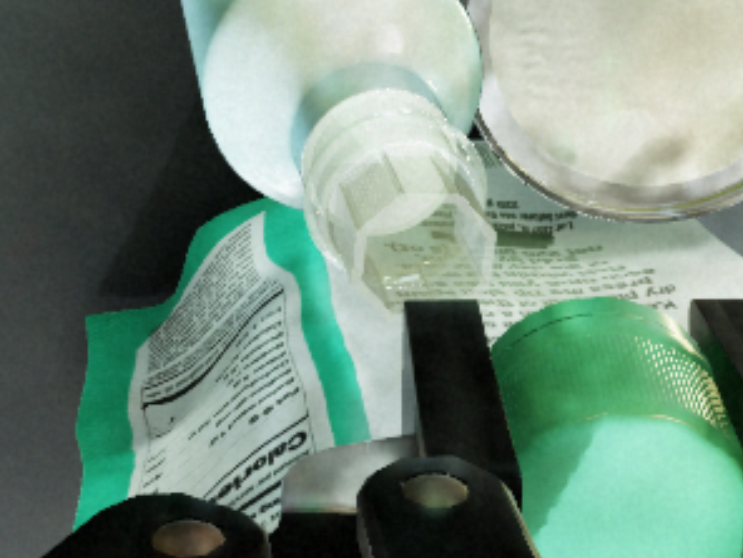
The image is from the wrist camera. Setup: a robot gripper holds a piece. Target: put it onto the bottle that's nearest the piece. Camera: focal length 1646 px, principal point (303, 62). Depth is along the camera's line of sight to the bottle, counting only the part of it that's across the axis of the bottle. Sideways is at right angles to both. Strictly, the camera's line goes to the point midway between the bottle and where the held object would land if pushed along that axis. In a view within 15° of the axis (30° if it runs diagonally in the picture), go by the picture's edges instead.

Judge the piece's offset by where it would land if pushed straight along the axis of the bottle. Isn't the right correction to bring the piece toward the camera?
No
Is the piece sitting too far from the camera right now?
No
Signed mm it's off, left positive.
-9.6 mm
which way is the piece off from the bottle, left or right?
right
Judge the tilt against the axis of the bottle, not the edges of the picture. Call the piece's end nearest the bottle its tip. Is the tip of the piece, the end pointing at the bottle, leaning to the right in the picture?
Yes
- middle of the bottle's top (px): (423, 259)
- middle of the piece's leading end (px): (590, 402)
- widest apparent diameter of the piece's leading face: 246 px
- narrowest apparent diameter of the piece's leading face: 207 px
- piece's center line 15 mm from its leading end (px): (615, 493)
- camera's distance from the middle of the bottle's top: 21.9 cm
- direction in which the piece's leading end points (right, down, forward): [0.01, -0.37, 0.93]
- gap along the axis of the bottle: 52.8 mm
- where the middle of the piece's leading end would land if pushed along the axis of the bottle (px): (470, 189)
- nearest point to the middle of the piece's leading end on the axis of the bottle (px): (528, 490)
